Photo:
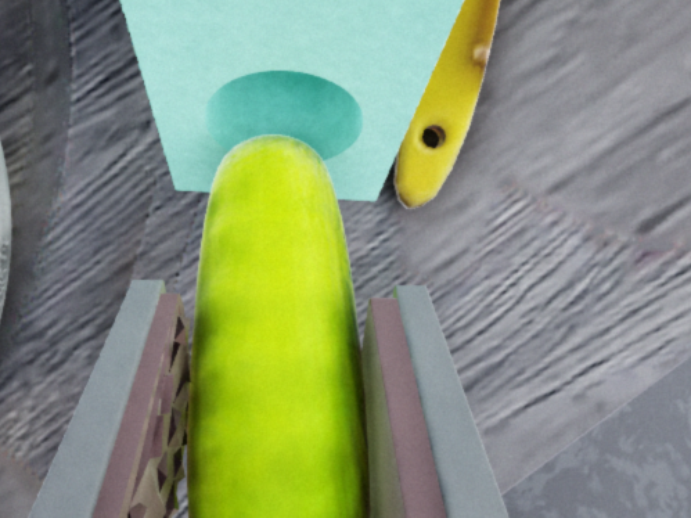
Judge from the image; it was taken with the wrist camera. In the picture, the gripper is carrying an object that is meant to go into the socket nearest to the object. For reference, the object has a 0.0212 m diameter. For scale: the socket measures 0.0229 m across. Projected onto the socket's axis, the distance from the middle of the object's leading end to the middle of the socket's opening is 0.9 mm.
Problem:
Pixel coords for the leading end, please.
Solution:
(271, 151)

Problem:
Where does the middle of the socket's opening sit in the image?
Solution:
(283, 124)

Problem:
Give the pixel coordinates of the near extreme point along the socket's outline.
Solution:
(287, 70)

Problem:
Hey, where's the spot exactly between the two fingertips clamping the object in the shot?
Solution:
(278, 348)

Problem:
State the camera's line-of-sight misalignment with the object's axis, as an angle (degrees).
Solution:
57

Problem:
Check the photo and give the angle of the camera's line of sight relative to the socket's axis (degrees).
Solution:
54

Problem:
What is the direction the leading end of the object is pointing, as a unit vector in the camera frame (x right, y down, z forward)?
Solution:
[-0.03, -0.87, 0.49]

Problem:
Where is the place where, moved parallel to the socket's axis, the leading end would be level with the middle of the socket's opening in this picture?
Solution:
(271, 146)

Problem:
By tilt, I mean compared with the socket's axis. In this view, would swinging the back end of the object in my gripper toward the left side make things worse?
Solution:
No

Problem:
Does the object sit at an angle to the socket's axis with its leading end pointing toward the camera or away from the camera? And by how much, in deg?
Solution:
0°

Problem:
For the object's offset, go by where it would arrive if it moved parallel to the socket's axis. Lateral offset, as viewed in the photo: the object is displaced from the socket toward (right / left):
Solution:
Left

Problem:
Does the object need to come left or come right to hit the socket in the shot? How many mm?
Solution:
Right, 2 mm

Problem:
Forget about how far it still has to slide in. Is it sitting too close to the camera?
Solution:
No
